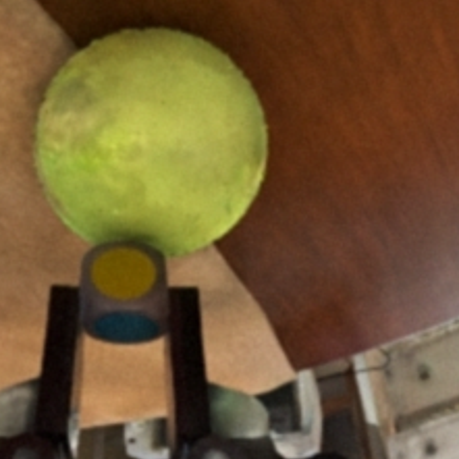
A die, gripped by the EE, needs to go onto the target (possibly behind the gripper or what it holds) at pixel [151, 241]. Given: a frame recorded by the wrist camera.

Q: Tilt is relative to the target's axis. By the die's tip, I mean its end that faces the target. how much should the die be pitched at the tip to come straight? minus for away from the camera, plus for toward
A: +3°

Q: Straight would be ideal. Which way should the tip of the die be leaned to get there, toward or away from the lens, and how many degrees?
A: Toward the lens, 3°

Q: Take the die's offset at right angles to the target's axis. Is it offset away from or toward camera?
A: Away

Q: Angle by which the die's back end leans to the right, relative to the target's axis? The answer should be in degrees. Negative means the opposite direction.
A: 0

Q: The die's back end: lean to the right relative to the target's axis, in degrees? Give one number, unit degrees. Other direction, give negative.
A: 0

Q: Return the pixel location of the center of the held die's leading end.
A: [124, 261]

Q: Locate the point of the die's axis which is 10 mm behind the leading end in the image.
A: [124, 295]

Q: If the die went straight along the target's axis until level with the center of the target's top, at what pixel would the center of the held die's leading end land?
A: [124, 250]

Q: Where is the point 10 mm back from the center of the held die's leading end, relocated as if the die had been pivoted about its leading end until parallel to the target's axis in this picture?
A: [123, 296]
